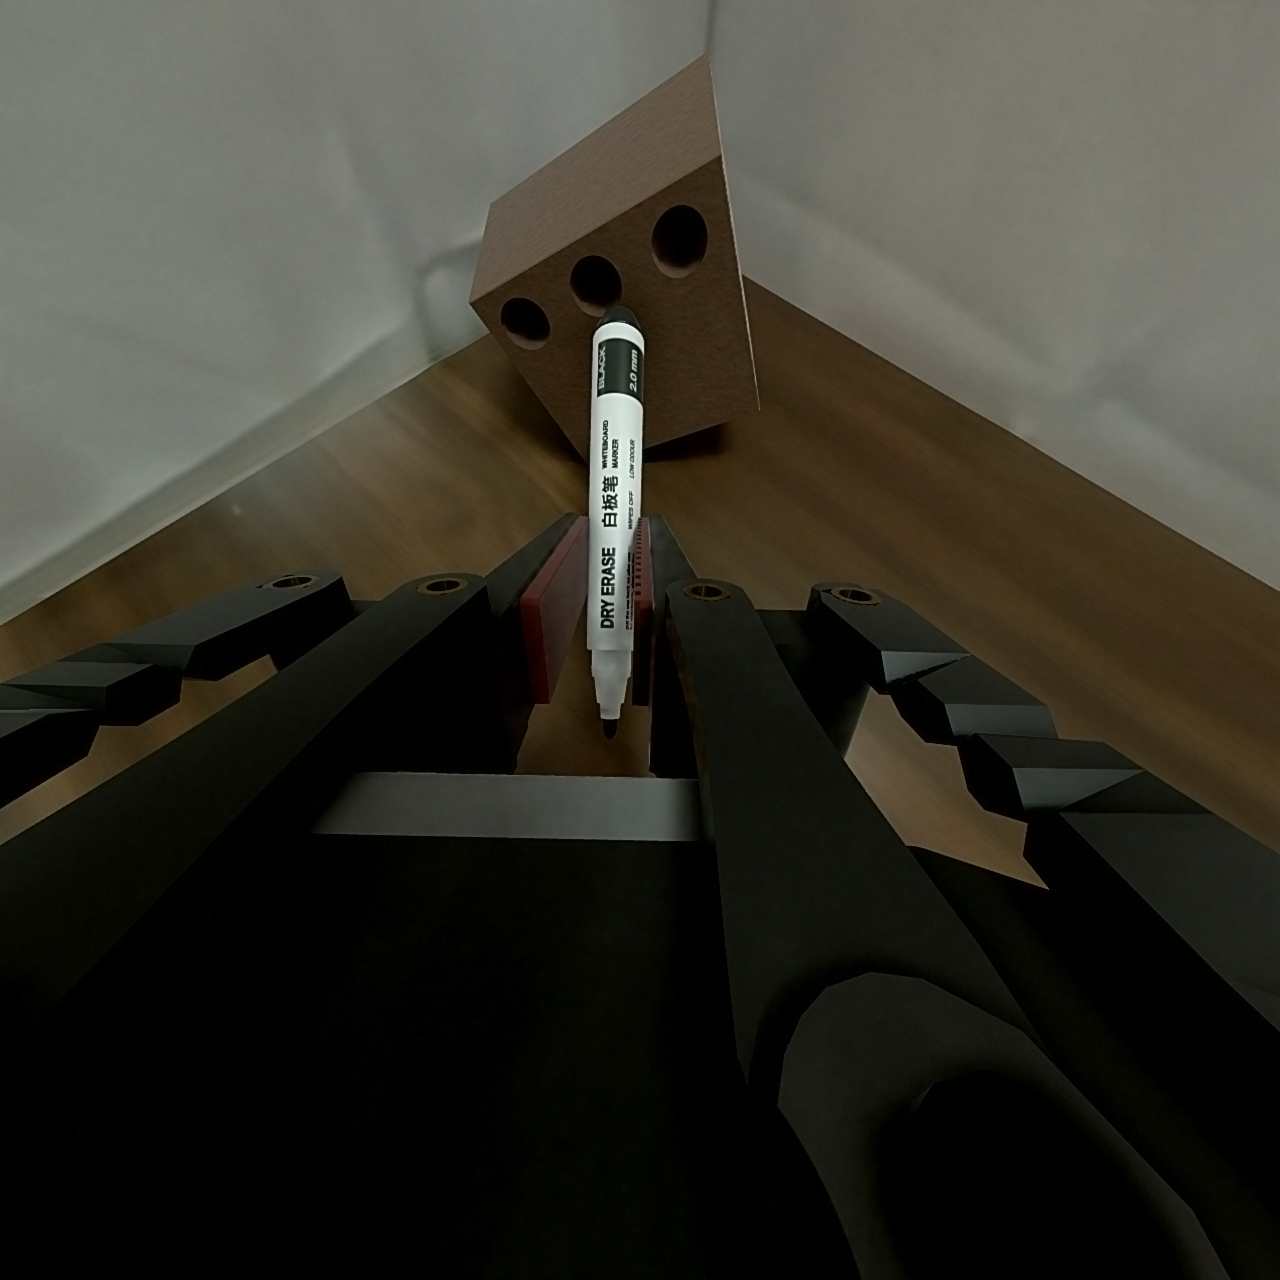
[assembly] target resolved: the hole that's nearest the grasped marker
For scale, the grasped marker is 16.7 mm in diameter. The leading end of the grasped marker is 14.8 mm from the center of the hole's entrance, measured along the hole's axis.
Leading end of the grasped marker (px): (619, 318)
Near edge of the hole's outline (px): (596, 255)
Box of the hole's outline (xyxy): [570, 255, 621, 316]
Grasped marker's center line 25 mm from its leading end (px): (617, 395)
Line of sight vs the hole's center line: 29°
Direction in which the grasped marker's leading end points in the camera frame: [0.02, -1.00, 0.00]
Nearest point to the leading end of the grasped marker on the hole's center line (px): (594, 317)
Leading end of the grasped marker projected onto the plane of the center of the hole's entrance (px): (620, 289)

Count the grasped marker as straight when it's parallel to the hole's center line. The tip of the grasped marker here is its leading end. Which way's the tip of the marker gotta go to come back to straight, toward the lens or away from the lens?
Away

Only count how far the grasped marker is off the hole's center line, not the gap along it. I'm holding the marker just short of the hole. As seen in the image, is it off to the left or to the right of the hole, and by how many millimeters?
To the right, 8.1 mm

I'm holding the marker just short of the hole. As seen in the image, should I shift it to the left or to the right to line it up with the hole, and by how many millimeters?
To the left, 8.1 mm
